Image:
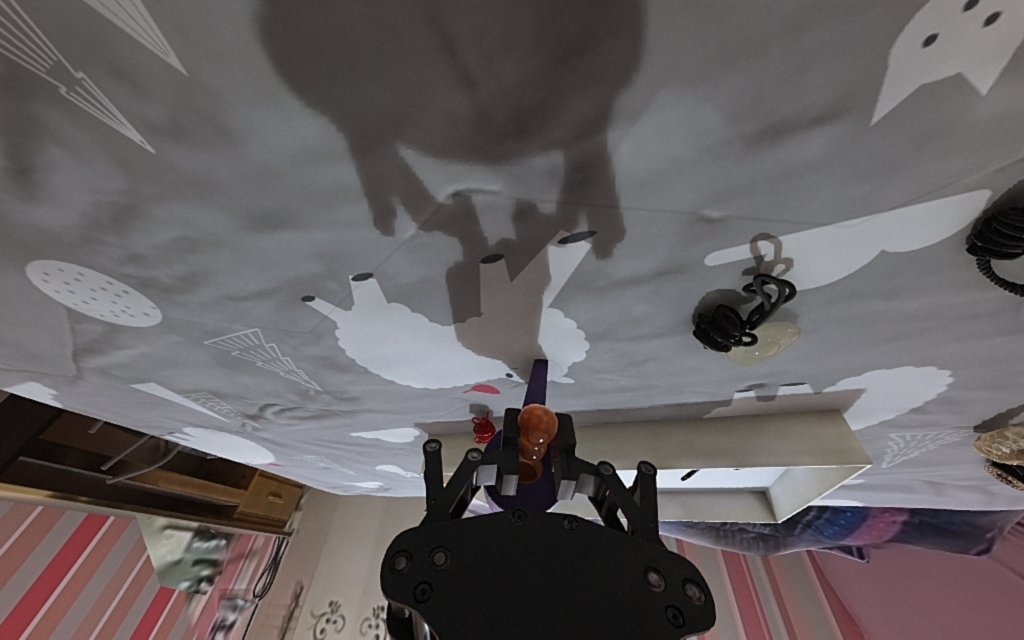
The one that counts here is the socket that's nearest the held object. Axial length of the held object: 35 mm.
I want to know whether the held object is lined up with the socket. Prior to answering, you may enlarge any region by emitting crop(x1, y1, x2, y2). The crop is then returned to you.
crop(480, 400, 590, 510)
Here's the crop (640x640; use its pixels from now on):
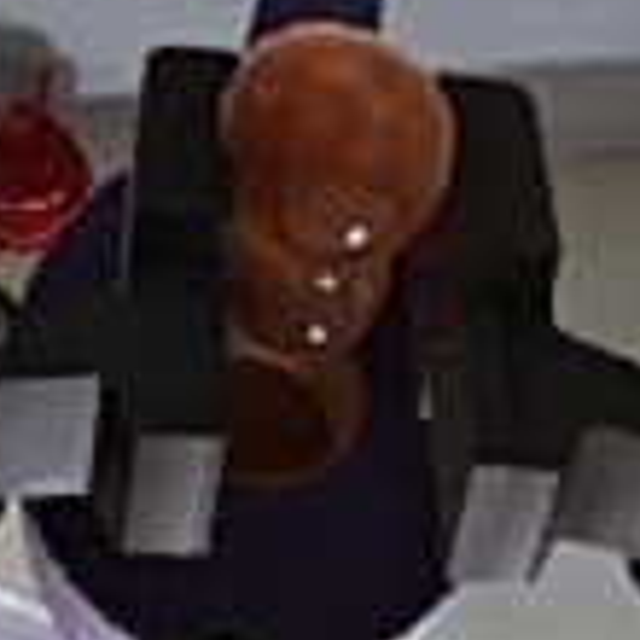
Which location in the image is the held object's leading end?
(273, 345)
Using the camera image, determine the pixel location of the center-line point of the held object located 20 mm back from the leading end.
(315, 198)
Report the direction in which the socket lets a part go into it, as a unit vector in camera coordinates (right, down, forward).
[-0.03, 0.63, 0.77]
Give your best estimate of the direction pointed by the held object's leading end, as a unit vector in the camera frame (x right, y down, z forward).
[-0.14, 0.82, 0.55]
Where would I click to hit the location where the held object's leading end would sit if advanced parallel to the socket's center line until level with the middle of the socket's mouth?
(271, 352)
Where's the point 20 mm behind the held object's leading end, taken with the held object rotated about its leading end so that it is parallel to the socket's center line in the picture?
(290, 269)
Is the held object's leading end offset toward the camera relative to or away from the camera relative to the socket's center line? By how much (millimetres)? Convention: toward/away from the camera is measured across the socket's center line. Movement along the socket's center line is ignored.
3 mm away
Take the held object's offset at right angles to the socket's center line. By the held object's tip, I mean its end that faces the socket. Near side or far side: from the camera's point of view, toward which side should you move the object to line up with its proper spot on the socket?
Near side
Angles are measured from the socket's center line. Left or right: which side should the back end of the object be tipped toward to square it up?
Left
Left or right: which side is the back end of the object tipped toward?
Right
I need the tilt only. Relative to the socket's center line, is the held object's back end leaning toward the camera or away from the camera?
away
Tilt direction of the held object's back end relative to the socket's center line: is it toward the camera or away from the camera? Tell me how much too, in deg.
18° away
